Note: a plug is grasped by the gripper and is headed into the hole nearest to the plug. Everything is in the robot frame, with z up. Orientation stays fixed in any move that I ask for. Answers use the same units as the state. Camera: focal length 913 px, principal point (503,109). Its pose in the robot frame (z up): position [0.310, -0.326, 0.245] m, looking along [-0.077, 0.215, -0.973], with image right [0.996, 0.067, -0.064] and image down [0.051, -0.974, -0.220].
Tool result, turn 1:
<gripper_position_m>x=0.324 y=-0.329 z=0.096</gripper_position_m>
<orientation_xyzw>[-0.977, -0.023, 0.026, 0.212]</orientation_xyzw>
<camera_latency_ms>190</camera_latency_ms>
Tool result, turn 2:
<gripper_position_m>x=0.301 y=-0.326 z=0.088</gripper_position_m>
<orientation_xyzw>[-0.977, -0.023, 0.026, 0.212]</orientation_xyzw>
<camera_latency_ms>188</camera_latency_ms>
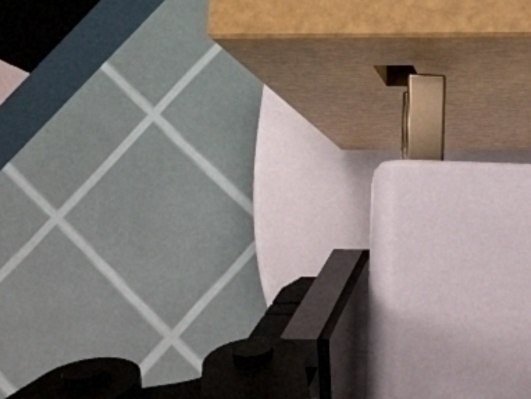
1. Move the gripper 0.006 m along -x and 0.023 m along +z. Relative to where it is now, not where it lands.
x=-0.006 y=0.000 z=0.023
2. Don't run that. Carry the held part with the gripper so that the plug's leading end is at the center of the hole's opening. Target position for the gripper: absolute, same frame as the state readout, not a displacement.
x=0.295 y=-0.323 z=0.080
